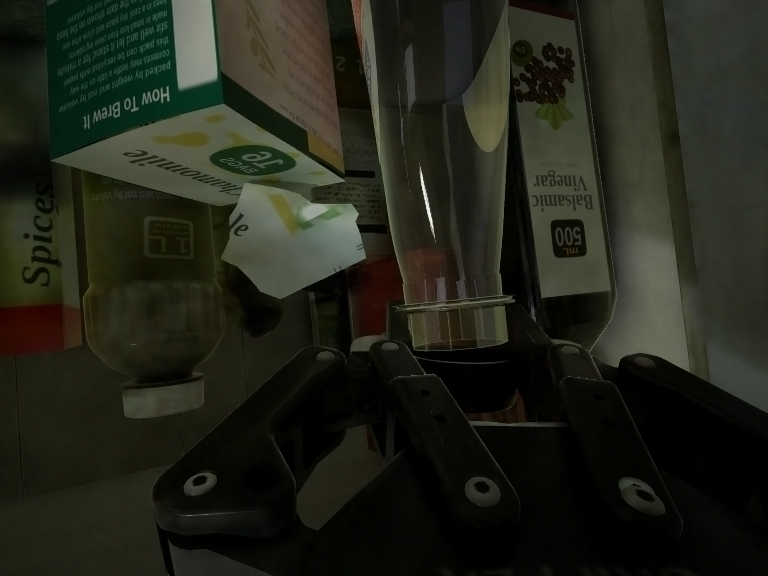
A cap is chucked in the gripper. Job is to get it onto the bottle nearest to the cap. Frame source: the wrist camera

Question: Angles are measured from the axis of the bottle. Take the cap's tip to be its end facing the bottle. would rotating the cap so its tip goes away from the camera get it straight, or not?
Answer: yes
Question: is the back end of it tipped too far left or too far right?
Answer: left
